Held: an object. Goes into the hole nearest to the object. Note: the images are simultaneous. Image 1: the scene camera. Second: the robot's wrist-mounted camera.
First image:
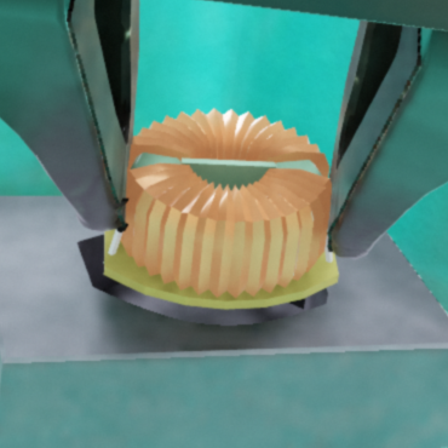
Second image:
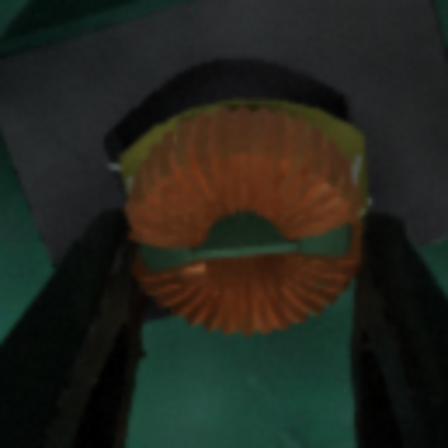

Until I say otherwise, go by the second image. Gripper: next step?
Tilt the object's back end 9° to the near side, pivoting on its leading end. Move the object 0.8 mm left and 2.2 mm to the near side. Then guide it straight in.
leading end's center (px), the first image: [216, 250]
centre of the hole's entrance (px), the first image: [207, 269]
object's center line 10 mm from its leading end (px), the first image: [222, 193]
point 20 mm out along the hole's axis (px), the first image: [225, 144]
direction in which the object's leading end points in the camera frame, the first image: [-0.12, 0.86, 0.50]
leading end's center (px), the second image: [244, 189]
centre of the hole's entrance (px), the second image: [238, 163]
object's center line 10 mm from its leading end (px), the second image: [241, 229]
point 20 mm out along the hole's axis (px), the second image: [237, 221]
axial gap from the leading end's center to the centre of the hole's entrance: 4.4 mm
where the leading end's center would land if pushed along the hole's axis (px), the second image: [244, 177]
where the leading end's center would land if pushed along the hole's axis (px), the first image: [212, 277]

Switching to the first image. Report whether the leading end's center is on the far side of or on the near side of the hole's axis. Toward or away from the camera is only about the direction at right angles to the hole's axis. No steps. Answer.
near side

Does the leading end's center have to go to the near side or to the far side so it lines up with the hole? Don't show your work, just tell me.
far side

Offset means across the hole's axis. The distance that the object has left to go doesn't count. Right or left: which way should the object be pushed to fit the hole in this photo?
It should be pushed to the left.

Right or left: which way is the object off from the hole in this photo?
It's off to the right.
